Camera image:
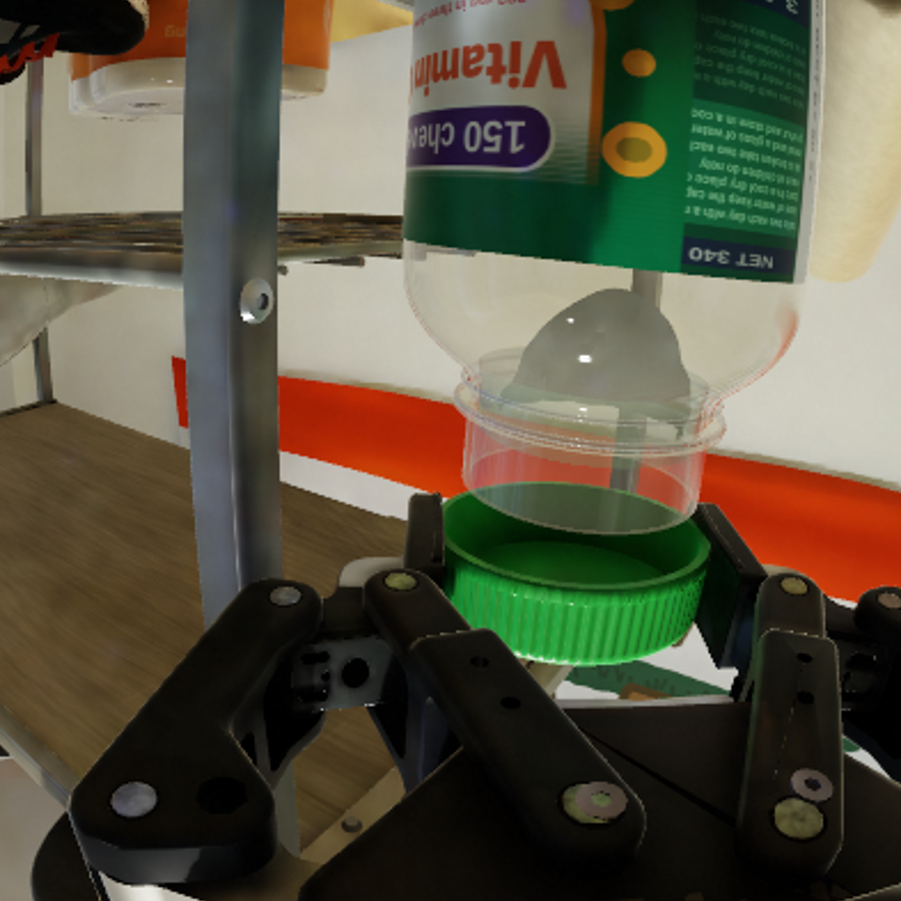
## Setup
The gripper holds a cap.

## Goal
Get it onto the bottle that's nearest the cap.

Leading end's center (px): (572, 526)
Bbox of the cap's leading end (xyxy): [431, 480, 711, 589]
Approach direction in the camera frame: [0.04, -0.95, -0.30]
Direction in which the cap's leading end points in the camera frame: [0.03, -0.97, -0.25]
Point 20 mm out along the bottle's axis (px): (568, 568)
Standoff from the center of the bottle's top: 0.008 m
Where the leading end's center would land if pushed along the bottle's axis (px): (576, 490)
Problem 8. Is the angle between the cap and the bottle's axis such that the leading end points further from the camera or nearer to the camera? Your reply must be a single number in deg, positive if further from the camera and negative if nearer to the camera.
2.9
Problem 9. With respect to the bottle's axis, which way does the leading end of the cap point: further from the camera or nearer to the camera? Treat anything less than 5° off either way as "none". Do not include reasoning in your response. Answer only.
none
